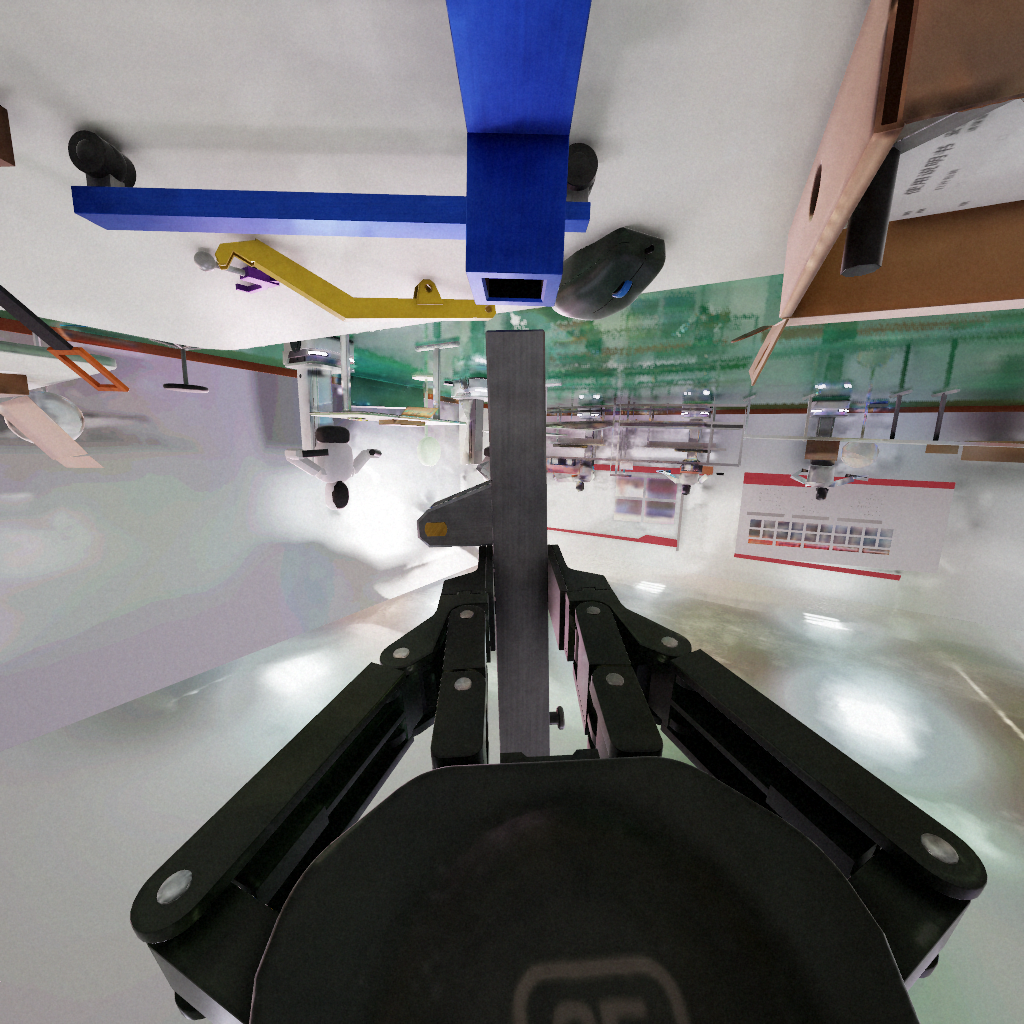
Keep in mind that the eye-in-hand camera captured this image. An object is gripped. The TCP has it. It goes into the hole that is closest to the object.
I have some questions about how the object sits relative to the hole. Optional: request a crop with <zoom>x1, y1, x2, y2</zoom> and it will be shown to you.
<zoom>310, 200, 670, 560</zoom>
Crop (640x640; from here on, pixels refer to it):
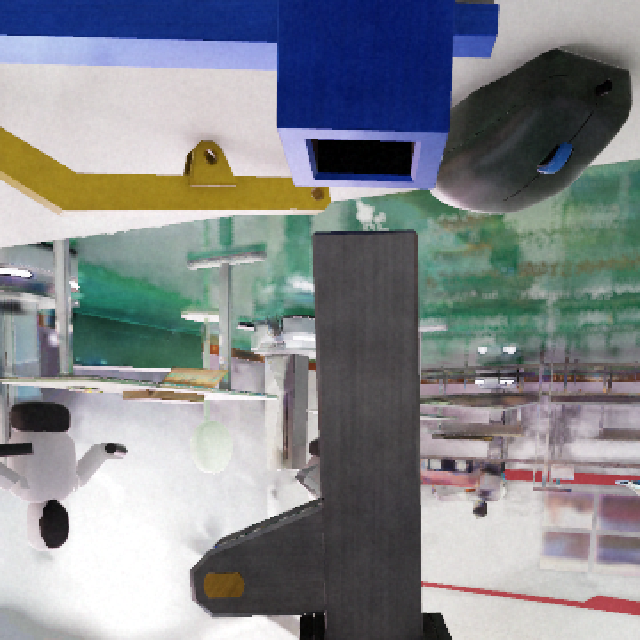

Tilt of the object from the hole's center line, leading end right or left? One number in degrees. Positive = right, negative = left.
-3

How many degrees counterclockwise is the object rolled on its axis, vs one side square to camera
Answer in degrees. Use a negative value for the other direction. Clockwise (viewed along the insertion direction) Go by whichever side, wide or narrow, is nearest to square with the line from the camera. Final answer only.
-3

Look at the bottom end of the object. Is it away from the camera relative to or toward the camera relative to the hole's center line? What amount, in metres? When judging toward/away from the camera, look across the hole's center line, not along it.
0.007 m toward

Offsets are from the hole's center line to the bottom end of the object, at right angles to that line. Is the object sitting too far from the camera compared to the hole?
No

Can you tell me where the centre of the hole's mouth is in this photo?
[363, 161]

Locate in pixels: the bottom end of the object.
[362, 243]

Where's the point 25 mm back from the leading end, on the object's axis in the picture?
[365, 371]

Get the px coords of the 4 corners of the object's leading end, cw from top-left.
[311, 230], [418, 228], [407, 254], [313, 255]

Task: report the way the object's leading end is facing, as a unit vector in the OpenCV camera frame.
[-0.03, -0.98, -0.17]

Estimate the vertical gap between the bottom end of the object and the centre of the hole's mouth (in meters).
0.018

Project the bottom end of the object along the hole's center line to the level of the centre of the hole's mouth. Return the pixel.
[365, 148]

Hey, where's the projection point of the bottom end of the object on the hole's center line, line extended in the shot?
[360, 251]

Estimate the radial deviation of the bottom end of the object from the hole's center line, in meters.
0.007
